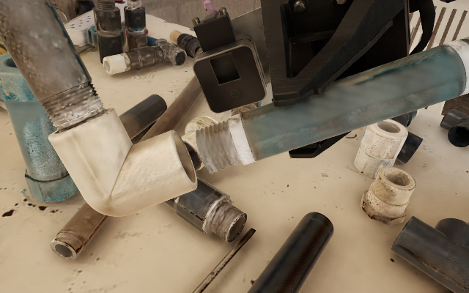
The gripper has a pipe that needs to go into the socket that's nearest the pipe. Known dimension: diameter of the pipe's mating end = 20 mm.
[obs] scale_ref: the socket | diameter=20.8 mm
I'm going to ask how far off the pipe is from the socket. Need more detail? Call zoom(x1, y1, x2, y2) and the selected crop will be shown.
zoom(160, 60, 370, 270)
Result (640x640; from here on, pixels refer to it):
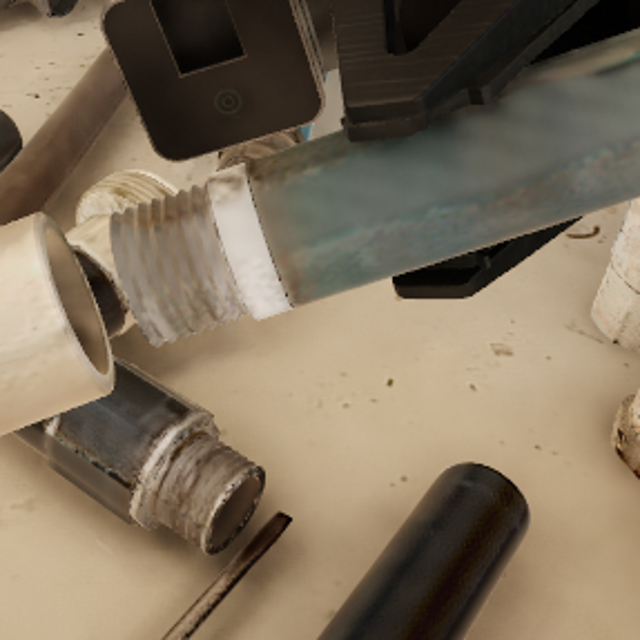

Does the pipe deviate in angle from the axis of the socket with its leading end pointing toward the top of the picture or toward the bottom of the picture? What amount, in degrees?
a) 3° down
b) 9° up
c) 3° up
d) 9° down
c

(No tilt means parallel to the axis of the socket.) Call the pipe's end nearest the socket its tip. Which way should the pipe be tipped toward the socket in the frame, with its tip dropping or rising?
dropping

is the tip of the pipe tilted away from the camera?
yes
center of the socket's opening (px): [78, 301]
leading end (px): [135, 279]
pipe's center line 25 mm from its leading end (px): [305, 223]
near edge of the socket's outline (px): [63, 307]
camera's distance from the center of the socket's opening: 14.5 cm

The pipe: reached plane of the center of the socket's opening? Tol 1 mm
no
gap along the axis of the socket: 8.7 mm
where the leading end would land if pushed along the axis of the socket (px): [78, 301]
